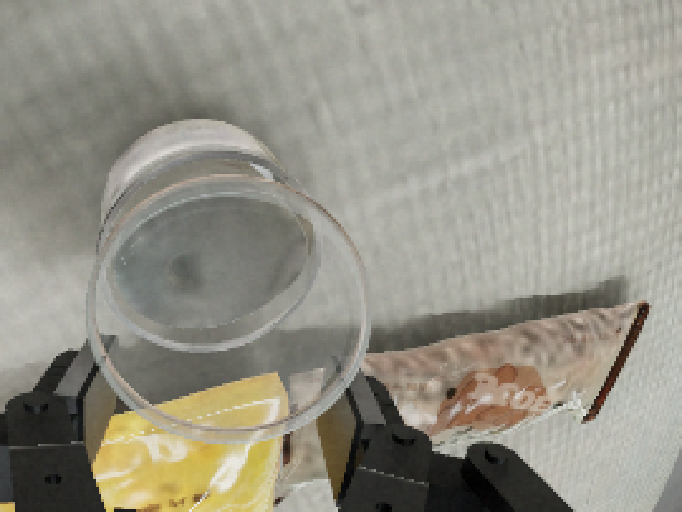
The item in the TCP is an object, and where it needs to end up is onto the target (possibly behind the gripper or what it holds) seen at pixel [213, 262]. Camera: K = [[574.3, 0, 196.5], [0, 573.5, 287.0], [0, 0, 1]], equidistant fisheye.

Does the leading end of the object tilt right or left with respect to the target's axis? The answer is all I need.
right
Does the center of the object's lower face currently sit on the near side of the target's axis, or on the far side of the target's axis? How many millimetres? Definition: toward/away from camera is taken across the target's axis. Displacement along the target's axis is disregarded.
0.8 mm to the far side
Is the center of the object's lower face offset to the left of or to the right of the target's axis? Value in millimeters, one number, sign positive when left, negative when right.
0.3
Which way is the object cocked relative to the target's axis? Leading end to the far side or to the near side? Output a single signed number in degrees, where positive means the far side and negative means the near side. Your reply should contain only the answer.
15
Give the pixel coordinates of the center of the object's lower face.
(228, 314)
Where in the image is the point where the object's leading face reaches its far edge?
(260, 428)
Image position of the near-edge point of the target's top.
(178, 157)
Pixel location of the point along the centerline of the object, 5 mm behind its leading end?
(228, 324)
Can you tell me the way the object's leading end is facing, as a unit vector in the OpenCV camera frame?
[0.07, -0.36, 0.93]
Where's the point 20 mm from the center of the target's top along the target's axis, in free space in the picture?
(227, 306)
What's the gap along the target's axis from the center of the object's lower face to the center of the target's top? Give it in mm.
21.8 mm
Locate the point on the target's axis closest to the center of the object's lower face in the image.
(229, 311)
